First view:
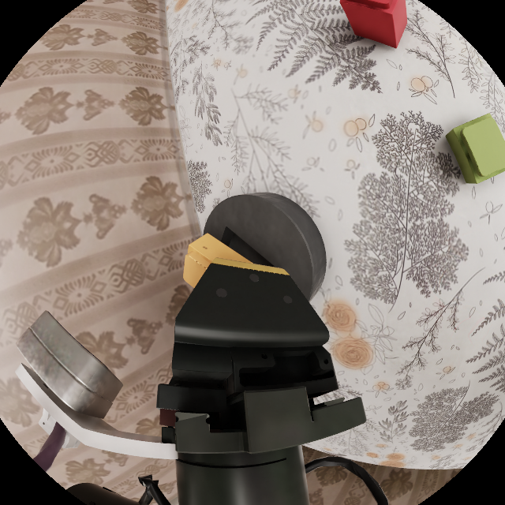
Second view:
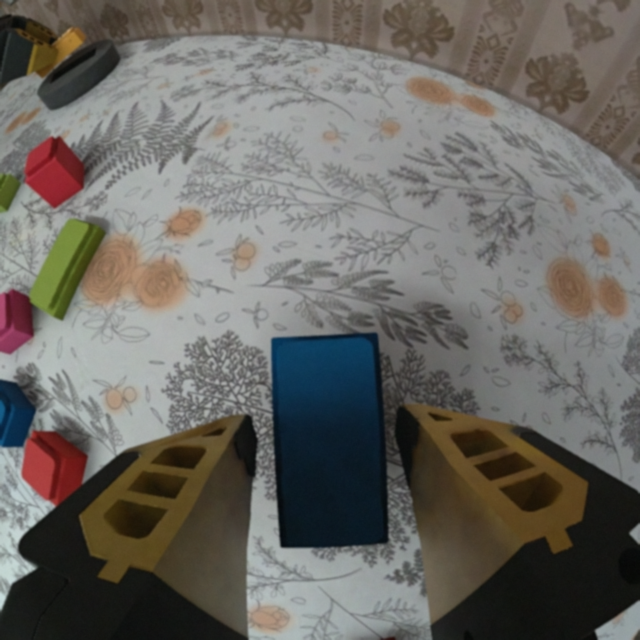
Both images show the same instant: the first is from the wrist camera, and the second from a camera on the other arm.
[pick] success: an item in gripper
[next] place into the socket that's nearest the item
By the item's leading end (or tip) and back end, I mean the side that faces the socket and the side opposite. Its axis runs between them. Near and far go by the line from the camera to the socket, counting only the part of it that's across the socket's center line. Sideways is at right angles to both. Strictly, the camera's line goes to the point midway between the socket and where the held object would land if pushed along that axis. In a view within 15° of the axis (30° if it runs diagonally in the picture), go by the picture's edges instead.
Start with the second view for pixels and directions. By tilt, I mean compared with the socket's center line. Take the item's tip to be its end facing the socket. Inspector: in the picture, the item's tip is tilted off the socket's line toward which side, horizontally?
Right
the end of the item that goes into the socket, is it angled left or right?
right
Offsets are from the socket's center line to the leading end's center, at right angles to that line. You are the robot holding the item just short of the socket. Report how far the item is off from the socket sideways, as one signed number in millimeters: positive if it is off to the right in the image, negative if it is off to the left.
-4 mm
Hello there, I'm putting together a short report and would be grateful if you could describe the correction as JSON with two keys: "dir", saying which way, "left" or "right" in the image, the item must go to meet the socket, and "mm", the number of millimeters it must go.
{"dir": "right", "mm": 4}
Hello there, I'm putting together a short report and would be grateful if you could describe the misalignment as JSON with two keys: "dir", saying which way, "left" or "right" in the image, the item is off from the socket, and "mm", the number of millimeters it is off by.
{"dir": "left", "mm": 4}
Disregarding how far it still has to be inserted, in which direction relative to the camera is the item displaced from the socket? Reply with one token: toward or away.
toward
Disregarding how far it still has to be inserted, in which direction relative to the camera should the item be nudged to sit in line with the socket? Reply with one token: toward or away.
away
